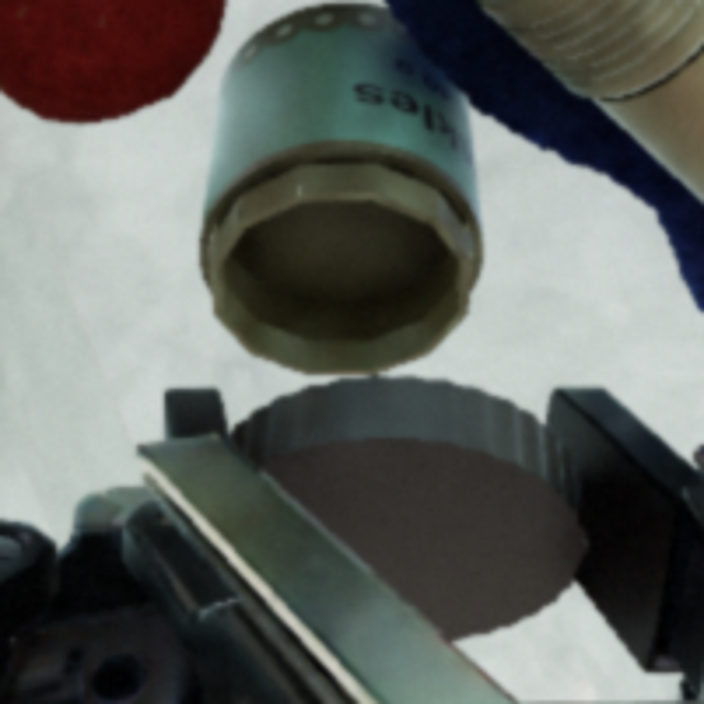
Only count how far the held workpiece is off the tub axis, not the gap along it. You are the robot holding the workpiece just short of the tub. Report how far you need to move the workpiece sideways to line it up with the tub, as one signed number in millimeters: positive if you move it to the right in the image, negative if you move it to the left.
-7.1 mm

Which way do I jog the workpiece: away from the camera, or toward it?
away

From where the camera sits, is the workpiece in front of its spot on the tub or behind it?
in front
